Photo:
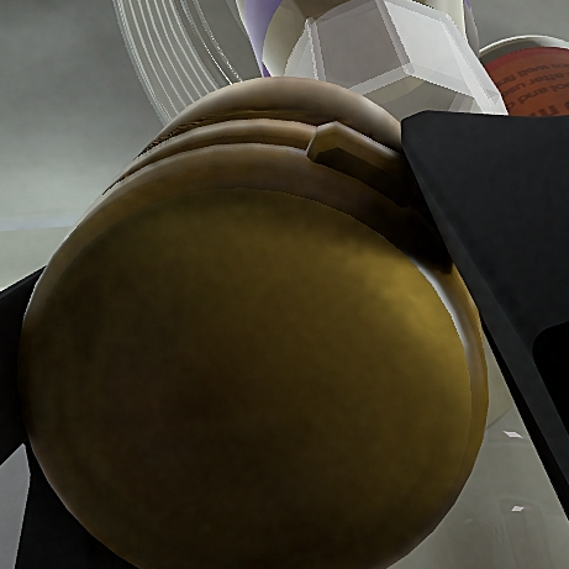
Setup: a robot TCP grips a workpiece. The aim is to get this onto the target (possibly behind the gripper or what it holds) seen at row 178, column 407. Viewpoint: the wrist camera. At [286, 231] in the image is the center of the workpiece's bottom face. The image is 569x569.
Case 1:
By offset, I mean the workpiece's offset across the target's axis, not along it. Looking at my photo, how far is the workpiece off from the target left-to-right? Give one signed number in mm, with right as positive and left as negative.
-14.2 mm
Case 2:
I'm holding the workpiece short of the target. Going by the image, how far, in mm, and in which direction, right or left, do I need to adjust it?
14.2 mm, right
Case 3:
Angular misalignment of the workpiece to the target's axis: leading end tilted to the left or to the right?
right
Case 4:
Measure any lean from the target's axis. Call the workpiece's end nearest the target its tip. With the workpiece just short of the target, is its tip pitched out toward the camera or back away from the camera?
Back away from the camera
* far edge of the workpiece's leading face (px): [311, 377]
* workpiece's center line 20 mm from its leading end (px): [265, 316]
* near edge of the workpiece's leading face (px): [259, 75]
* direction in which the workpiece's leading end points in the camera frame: [0.09, -0.20, 0.98]
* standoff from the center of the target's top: 9.5 mm
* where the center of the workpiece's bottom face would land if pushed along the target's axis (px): [284, 188]
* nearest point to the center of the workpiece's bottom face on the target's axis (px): [420, 221]
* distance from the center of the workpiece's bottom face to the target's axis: 14.3 mm
